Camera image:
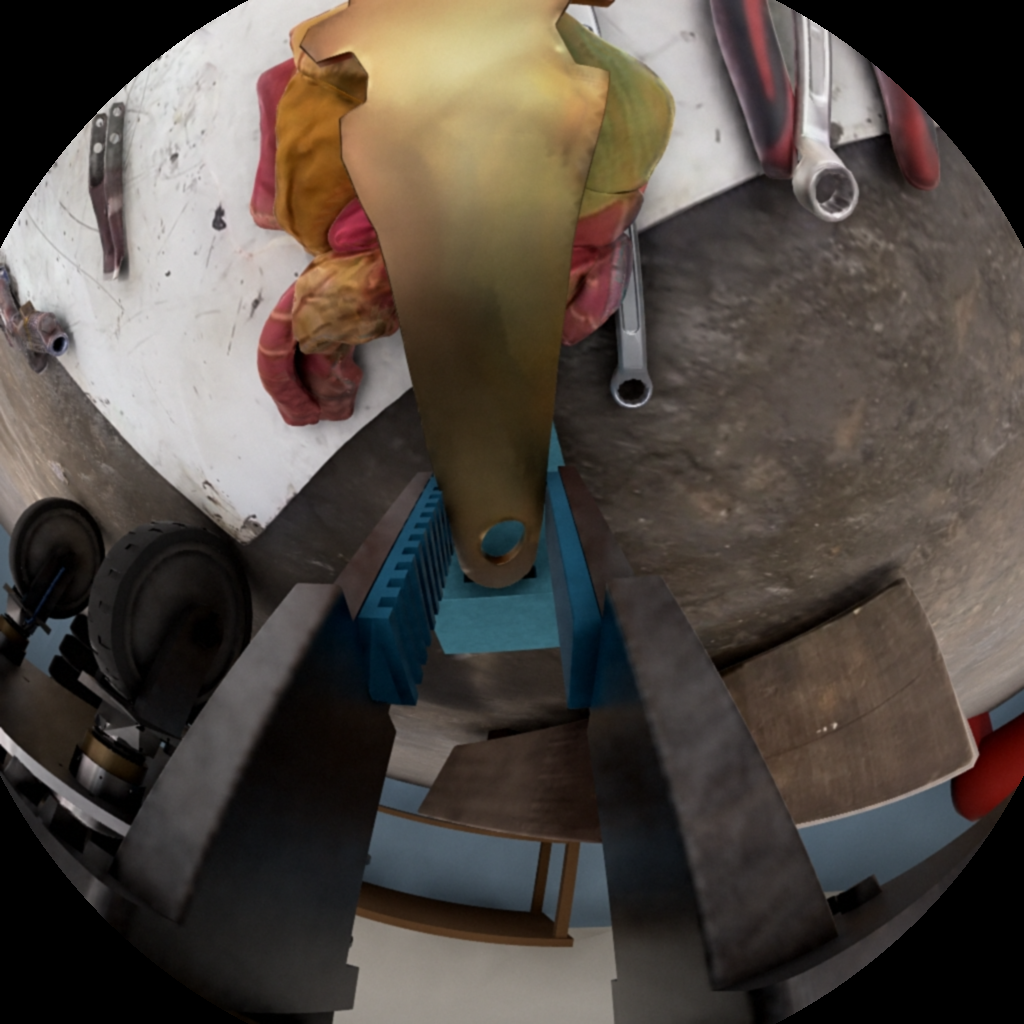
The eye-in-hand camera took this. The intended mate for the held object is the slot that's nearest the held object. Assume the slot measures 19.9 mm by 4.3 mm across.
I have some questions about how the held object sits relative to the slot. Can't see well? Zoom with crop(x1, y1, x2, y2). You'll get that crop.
crop(360, 360, 670, 670)
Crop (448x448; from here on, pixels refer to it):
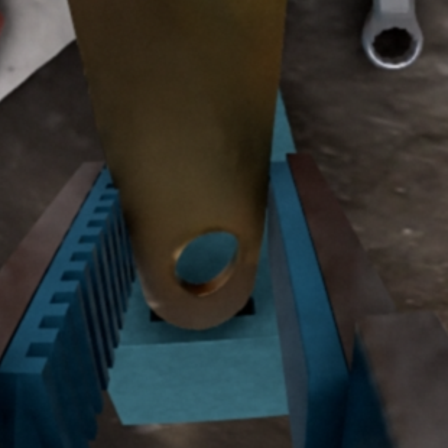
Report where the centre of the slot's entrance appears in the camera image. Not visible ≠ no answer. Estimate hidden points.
(202, 309)
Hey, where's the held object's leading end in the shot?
(202, 324)
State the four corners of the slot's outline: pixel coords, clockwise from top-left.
(150, 303), (253, 296), (255, 314), (149, 322)
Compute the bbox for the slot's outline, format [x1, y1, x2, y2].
[149, 296, 255, 322]
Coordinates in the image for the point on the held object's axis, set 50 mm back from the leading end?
(178, 78)
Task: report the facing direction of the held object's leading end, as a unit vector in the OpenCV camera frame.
[0.04, 0.71, 0.70]
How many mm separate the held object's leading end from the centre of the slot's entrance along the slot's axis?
2.6 mm
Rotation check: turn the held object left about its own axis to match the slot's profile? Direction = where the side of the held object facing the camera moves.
yes
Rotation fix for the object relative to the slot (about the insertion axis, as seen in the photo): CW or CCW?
CW
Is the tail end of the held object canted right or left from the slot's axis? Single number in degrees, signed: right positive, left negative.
1
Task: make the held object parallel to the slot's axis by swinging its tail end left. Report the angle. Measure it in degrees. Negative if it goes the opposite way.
1
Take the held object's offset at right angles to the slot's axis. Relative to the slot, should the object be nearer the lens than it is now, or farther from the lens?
Farther
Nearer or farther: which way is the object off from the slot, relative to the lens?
Nearer
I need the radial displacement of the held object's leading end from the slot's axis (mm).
5.3 mm
